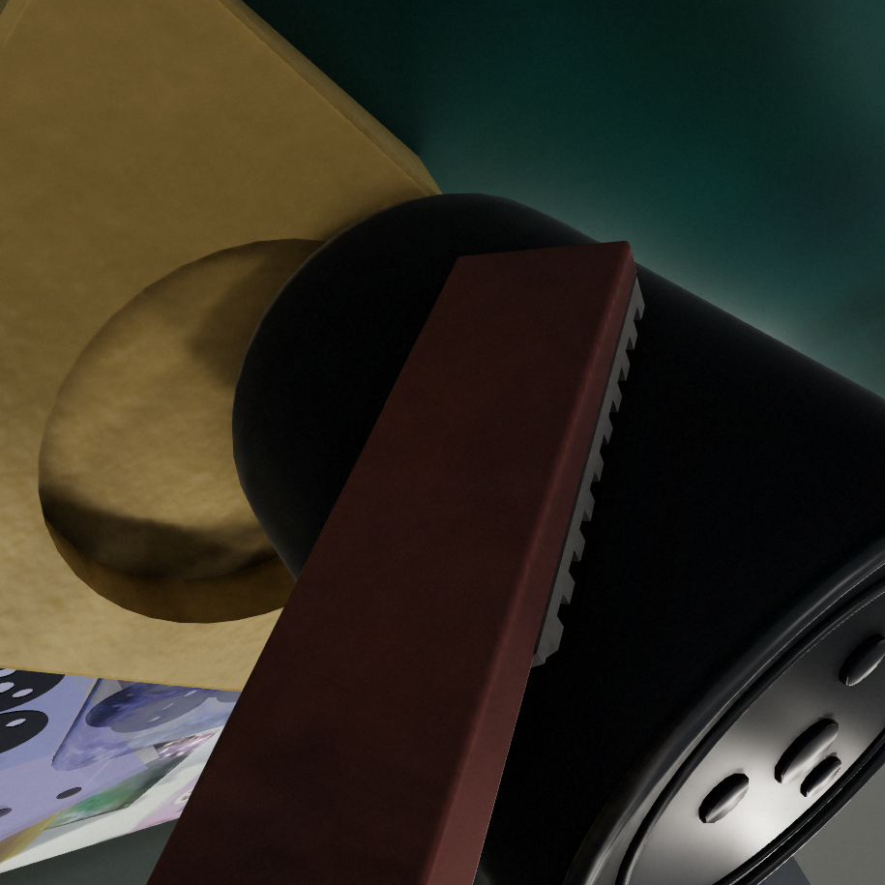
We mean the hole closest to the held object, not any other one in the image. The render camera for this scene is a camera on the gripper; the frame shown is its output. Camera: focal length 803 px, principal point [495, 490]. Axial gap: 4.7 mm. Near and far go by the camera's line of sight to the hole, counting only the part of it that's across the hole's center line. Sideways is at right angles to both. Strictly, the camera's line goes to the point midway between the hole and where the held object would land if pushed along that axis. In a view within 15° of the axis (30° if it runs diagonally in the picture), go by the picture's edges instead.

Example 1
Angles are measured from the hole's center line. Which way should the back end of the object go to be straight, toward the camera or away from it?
Away from the camera, by 2°.
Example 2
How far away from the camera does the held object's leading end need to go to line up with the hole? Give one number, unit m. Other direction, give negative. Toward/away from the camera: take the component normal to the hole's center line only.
-0.009
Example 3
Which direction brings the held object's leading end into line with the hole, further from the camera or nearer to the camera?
nearer
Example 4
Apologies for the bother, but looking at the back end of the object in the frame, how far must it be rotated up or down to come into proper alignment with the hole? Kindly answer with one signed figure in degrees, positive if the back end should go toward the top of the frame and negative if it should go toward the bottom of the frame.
+3°
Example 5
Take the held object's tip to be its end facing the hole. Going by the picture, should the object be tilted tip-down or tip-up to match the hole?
tip-down
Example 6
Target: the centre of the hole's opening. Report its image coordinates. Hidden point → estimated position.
[278, 451]
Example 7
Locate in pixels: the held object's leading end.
[422, 389]
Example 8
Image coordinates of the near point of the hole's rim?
[108, 318]
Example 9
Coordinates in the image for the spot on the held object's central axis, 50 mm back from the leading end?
[606, 562]
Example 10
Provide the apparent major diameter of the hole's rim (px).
445 px
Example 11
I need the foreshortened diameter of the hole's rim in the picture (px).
348 px
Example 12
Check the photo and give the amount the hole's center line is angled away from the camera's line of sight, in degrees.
40°
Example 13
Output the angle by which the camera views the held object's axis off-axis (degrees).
42°
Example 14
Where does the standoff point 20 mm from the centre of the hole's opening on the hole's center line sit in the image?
[336, 517]
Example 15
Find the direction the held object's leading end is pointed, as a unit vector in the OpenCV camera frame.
[-0.55, -0.54, 0.64]
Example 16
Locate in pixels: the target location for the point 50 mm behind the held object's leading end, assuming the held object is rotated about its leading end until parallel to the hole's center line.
[624, 553]
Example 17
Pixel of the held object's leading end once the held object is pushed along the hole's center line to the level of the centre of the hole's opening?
[407, 377]
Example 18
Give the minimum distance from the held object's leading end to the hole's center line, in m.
0.026 m
